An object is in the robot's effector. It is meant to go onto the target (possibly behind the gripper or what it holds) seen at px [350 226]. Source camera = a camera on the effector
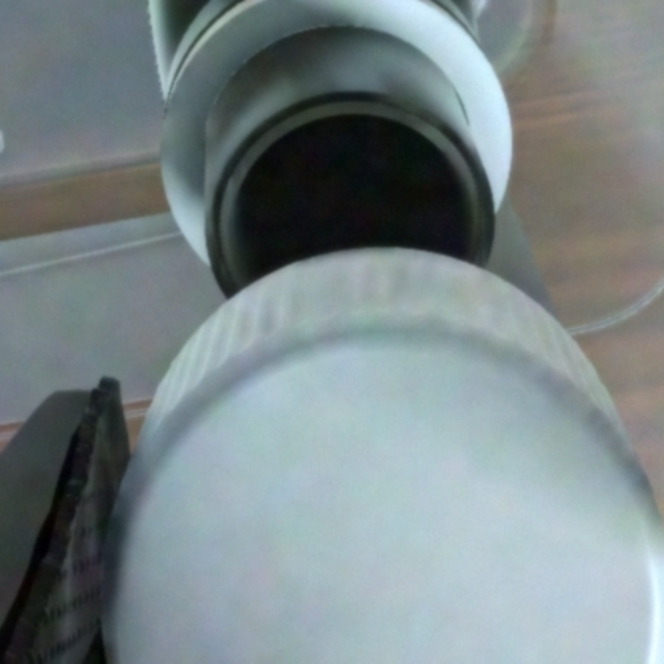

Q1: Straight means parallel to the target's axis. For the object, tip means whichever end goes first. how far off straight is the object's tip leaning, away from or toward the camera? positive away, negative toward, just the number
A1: +14°
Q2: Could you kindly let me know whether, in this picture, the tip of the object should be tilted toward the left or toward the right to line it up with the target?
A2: The tip should be tilted toward the left.
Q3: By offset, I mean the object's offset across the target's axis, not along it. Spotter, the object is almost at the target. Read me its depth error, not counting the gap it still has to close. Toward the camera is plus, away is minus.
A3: -6 mm
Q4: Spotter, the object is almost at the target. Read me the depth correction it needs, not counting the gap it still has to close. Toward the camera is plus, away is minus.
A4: +6 mm
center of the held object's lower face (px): [381, 492]
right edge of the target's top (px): [495, 200]
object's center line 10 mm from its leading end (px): [384, 559]
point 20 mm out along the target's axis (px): [374, 358]
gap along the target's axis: 0.026 m
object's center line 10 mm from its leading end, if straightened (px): [398, 599]
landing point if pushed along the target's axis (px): [349, 298]
